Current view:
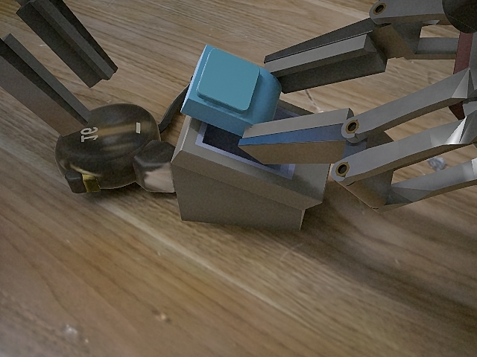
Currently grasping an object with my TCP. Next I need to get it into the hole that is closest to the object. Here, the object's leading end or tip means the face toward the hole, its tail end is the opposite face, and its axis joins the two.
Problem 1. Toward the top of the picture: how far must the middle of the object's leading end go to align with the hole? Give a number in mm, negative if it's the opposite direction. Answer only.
-11.8
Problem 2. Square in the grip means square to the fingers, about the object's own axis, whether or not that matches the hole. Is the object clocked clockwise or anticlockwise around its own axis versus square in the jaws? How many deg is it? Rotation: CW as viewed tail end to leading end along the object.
0°
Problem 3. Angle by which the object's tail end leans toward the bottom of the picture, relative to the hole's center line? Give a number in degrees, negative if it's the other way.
-1
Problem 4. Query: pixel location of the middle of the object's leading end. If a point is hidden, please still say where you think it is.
(231, 103)
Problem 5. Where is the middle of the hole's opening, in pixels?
(253, 130)
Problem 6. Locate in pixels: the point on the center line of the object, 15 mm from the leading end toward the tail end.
(239, 92)
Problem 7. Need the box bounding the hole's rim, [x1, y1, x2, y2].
[201, 86, 301, 174]
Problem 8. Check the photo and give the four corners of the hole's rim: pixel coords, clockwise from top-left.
(219, 86), (301, 119), (287, 174), (201, 142)
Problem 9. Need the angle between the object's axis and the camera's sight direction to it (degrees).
28
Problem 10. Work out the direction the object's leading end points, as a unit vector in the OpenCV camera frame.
[-0.29, 0.24, 0.92]
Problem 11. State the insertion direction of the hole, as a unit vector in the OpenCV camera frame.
[-0.31, 0.22, 0.93]
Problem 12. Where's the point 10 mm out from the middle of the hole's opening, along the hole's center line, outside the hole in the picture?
(259, 124)
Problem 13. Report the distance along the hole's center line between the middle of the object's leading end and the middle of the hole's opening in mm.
5.7 mm
